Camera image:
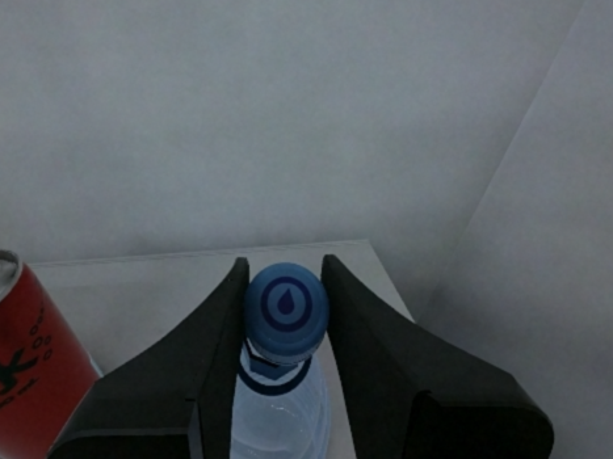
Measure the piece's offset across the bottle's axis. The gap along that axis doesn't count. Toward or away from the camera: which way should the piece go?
Toward the camera
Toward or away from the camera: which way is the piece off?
Away from the camera
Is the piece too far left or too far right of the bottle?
right
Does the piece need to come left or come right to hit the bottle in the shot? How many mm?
Left, 4.4 mm
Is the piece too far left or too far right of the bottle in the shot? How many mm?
Right, 4.4 mm
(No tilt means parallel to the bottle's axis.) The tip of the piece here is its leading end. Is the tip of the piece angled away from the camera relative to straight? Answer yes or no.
yes
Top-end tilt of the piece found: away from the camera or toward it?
The top end is tilted 13° toward the camera.
